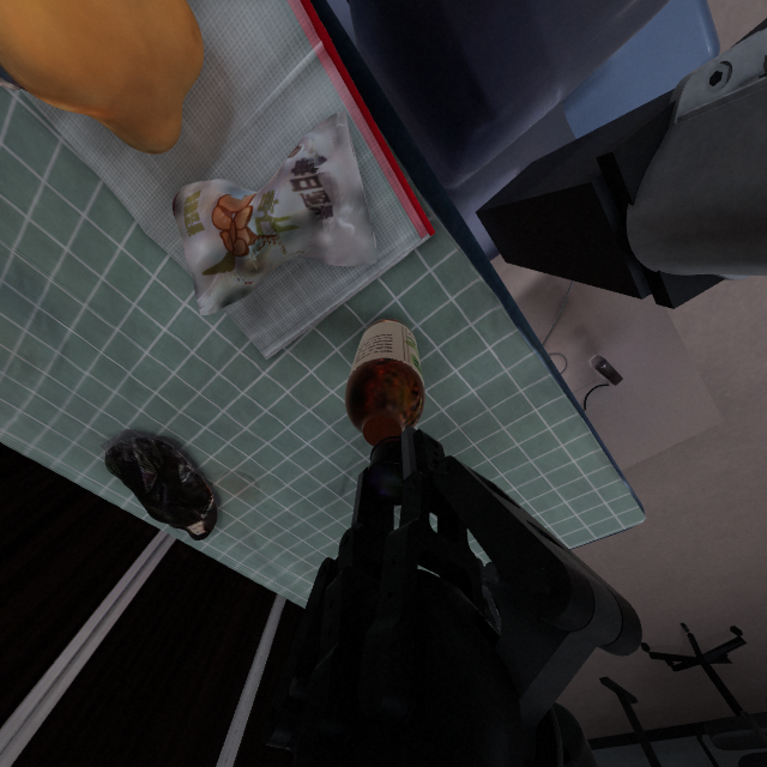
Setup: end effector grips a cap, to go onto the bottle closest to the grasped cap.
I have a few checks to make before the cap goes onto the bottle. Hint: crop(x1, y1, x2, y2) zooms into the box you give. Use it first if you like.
crop(350, 380, 470, 500)
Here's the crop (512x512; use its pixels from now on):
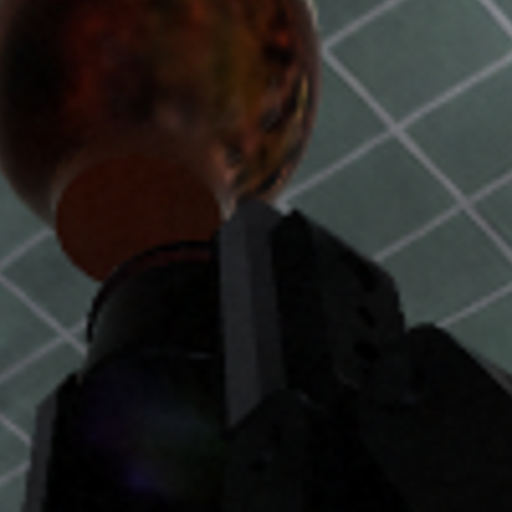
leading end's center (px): [206, 342]
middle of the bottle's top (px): [139, 225]
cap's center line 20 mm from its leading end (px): [185, 443]
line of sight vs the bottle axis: 38.3°
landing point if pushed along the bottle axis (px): [205, 238]
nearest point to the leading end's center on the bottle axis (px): [132, 328]
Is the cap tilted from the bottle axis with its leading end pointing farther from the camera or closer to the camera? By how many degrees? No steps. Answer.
farther, 5.5°
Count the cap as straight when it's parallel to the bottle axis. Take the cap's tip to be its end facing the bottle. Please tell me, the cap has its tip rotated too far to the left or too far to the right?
Too far to the right.
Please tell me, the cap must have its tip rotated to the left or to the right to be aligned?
To the left.
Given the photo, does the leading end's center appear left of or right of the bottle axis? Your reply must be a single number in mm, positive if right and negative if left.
10.4
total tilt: 9.9°
